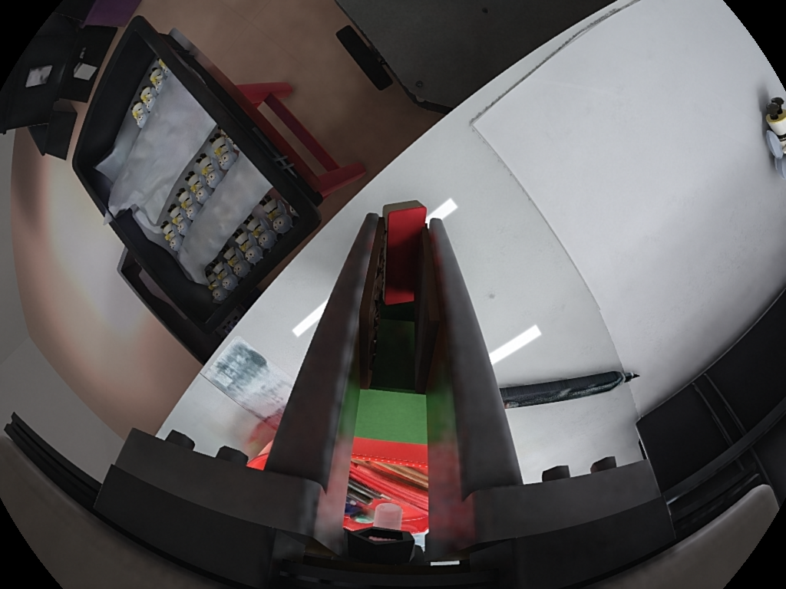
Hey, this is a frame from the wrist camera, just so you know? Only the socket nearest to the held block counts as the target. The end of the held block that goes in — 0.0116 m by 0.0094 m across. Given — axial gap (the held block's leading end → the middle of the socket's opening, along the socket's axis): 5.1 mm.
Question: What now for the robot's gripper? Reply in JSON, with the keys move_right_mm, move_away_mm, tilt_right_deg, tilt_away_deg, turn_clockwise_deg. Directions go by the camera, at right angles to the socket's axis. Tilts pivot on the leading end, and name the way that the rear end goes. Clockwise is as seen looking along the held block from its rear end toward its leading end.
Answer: {"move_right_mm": 0.1, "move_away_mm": -0.2, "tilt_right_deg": 0, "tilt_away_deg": 0, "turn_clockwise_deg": 19}
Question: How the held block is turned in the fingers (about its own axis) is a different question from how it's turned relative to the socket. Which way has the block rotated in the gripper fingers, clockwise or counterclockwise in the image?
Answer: Counterclockwise
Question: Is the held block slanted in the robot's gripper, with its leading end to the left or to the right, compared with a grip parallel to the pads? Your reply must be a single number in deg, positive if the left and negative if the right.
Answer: -1.1
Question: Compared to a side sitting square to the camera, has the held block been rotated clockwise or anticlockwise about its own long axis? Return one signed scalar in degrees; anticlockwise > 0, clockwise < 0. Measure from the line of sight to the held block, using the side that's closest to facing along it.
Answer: 15.6
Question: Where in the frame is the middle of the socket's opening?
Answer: [396, 309]
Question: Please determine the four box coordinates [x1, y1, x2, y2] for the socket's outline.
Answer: [372, 297, 418, 322]
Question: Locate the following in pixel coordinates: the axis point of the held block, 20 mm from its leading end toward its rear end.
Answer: [400, 245]
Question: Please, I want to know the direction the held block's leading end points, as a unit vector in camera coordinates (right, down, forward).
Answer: [-0.05, 0.85, 0.52]
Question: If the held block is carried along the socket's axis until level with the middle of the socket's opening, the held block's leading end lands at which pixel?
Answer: [396, 309]
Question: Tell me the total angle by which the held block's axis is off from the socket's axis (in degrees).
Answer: 0.5
